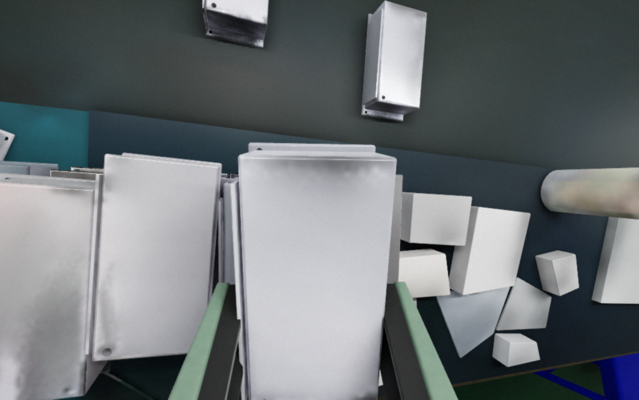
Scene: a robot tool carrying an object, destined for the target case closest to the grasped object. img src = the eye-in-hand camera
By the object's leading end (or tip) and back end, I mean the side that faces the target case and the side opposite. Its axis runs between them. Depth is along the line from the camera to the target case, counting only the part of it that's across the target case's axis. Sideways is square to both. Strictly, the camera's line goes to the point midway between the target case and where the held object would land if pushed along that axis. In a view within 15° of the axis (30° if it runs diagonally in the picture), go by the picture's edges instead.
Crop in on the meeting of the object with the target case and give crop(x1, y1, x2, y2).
crop(30, 10, 420, 400)
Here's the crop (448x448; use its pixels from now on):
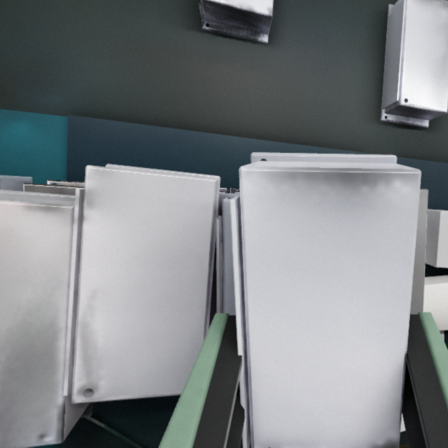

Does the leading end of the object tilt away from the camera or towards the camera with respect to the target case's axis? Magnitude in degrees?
towards, 1°

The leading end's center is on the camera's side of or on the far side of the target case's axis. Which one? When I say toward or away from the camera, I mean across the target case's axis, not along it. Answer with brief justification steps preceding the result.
Leading end at [322, 292], target case at [274, 303]
Gap along the axis ≈ 31.5 mm
Pushed straight on, it lands at [305, 274]
Its miss has a component of 7.3 px towards the camera
Scale that way ≈ 1.94 px/mm
Offset = 7.3 / 1.94 = 3.8 mm
Answer: camera's side

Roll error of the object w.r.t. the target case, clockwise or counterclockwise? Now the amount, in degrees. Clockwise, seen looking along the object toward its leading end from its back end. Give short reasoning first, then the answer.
Across its leading end, its midline runs from [255, 292] to [388, 292]
Matched to the target case, that would run from [255, 291] to [387, 293]
So it's rolled about 1° counterclockwise
Answer: counterclockwise, 1°

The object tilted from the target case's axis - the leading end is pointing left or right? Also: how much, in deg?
right, 17°

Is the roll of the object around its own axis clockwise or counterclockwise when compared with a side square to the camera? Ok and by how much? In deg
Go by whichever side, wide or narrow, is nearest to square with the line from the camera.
clockwise, 3°

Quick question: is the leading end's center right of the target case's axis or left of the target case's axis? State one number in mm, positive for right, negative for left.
20.0
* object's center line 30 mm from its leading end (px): [324, 335]
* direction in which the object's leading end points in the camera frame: [-0.05, -0.22, 0.97]
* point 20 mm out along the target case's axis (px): [280, 318]
